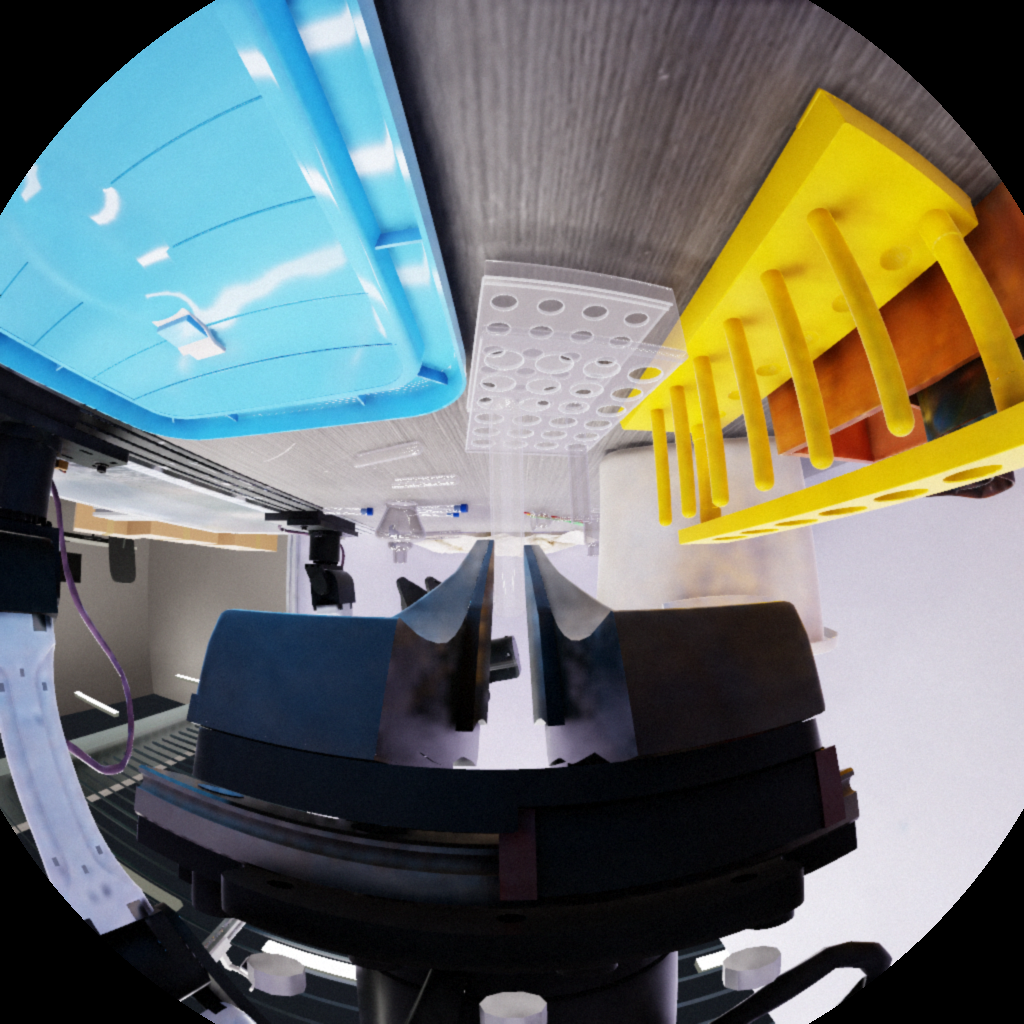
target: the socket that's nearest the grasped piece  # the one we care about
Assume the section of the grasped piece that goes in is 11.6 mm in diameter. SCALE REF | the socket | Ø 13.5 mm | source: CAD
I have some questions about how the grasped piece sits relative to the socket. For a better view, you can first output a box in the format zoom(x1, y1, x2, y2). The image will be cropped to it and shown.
zoom(360, 320, 580, 540)
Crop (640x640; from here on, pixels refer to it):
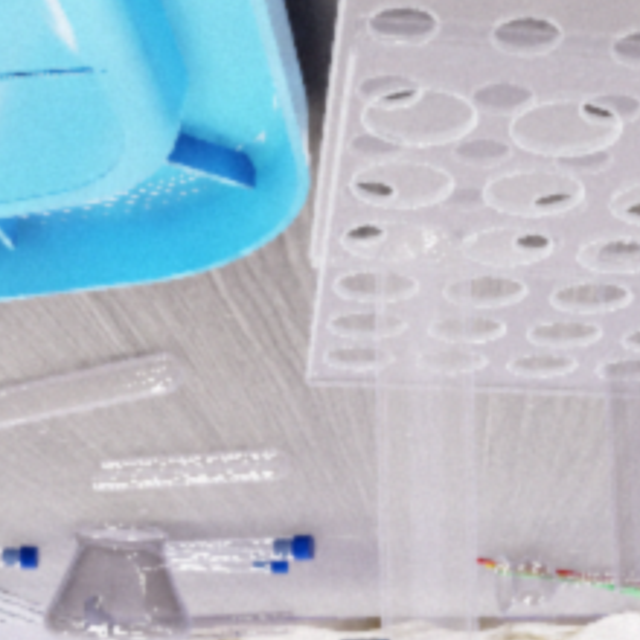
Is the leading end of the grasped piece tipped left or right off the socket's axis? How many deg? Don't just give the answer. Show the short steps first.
Leading end at (421, 222)
30 mm back along its center line: (426, 468)
If it were straight, that would be at (422, 461)
The difference has a component of 3.6 px right
At about 8.52 px/mm, that's 3.6 / 8.52 = 0.4 mm
Its back end leans asin(0.4 / 30) = 1° that way, so its leading end points left
Final answer: Left, 1 degree
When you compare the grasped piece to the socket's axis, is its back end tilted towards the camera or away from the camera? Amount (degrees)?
Away, 15 degrees
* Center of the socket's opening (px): (419, 119)
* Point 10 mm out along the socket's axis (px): (419, 189)
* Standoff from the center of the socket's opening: 13.7 mm
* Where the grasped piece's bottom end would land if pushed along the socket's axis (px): (421, 125)
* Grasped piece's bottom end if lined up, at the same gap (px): (420, 216)
